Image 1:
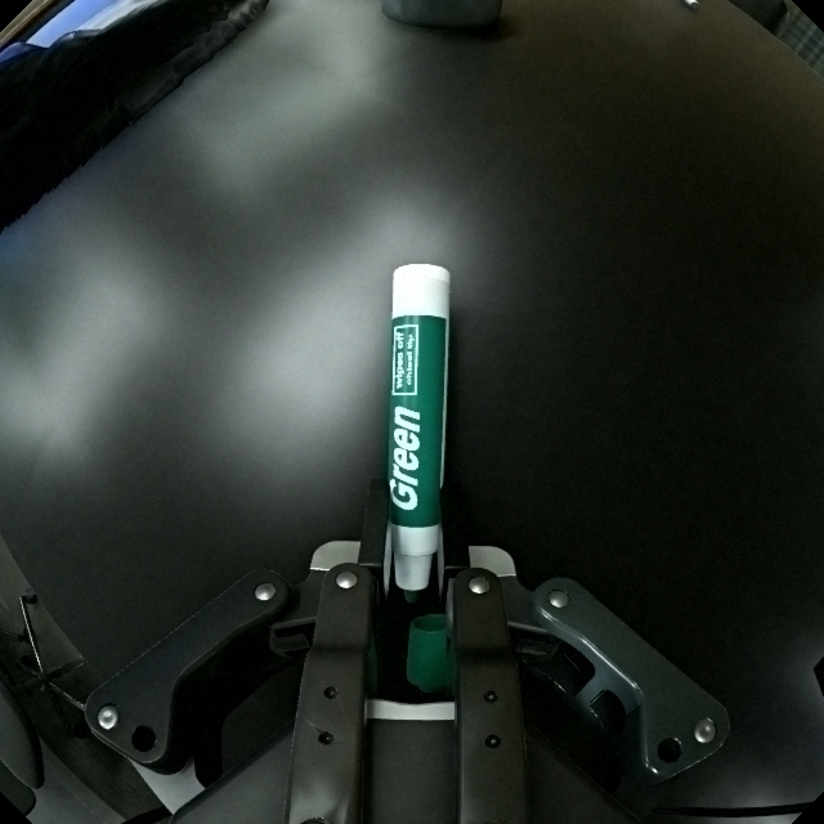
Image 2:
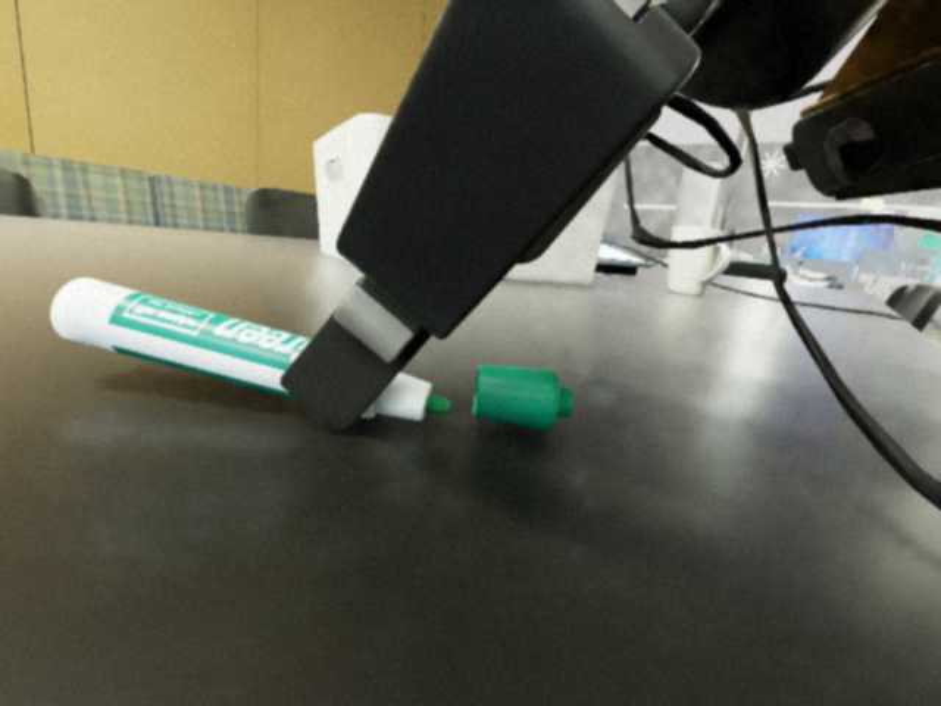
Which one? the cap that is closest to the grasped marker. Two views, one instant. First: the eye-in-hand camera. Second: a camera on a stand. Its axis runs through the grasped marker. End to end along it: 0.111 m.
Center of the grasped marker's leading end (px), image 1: [411, 601]
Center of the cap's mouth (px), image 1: [433, 622]
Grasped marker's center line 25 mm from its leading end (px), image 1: [413, 535]
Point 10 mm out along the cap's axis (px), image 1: [433, 596]
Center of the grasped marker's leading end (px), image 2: [450, 408]
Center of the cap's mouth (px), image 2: [476, 390]
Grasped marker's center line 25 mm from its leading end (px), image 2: [366, 386]
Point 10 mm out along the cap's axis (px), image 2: [443, 387]
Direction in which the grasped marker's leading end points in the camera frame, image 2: [0.97, 0.26, -0.02]
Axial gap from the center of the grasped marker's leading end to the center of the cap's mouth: 7.0 mm
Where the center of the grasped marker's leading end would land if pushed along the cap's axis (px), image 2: [475, 411]
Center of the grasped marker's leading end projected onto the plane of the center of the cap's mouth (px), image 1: [412, 619]
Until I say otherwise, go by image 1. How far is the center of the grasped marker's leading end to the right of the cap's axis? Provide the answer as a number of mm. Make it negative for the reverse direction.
-7.4
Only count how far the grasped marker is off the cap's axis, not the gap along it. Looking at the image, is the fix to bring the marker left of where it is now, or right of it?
The fix is to bring it right.
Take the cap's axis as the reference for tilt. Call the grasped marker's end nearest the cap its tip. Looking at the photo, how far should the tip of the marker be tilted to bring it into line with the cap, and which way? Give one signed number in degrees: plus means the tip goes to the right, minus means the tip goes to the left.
4°
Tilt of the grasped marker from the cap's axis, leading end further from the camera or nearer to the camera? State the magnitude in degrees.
8 deg further
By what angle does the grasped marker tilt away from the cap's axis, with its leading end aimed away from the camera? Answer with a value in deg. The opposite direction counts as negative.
8
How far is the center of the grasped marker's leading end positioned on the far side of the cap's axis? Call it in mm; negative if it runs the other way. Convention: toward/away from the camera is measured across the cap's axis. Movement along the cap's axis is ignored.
3.7
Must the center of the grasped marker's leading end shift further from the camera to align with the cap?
No
